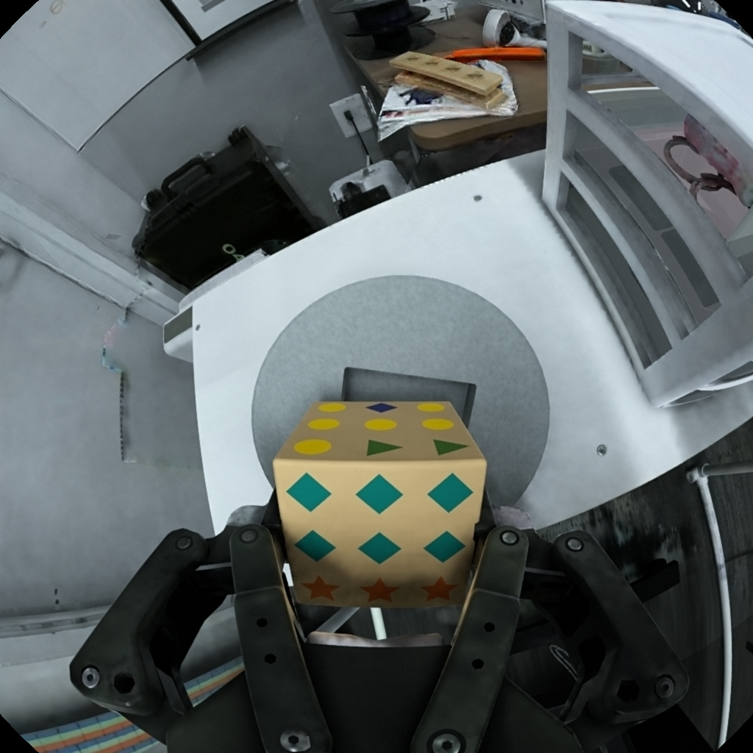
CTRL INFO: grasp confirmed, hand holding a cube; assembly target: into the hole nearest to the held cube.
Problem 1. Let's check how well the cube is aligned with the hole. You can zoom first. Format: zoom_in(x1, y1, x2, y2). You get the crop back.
zoom_in(200, 310, 520, 630)
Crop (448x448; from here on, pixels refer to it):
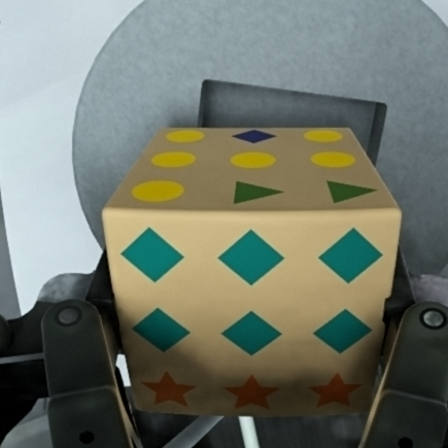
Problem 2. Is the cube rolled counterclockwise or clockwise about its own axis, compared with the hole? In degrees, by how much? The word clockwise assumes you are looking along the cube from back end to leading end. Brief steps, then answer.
Across its leading end, its midline runs from [164, 213] to [345, 213]
Matched to the hole, that would run from [164, 202] to [344, 224]
So it's rolled about 8° counterclockwise
Answer: counterclockwise, 8 degrees
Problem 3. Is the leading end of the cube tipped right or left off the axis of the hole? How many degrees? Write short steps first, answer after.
Leading end at [254, 214]
50 mm back along its center line: [252, 311]
If it were straight, that would be at [248, 314]
The difference has a component of 4.0 px right
At about 4.49 px/mm, that's 4.0 / 4.49 = 0.9 mm
Its back end leans asin(0.9 / 50) = 1° that way, so its leading end points left
Answer: left, 1 degree
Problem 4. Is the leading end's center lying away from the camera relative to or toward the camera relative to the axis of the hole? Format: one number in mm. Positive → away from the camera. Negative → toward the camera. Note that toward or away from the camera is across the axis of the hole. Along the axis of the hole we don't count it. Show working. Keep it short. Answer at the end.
Leading end at [254, 214], hole at [283, 178]
Gap along the axis ≈ 14.0 mm
Pushed straight in, it lands at [255, 196]
Its miss has a component of 17.4 px away from the camera
Scale that way ≈ 2.69 px/mm
Offset = 17.4 / 2.69 = 6.5 mm
Answer: 6.5
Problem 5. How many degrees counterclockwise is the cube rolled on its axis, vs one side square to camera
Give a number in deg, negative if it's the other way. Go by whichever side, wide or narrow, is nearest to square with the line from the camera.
1
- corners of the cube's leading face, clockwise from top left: [158, 126], [351, 126], [339, 287], [170, 287]
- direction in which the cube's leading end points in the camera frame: [0.03, -0.21, 0.98]
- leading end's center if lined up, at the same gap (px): [284, 196]
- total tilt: 1 degree
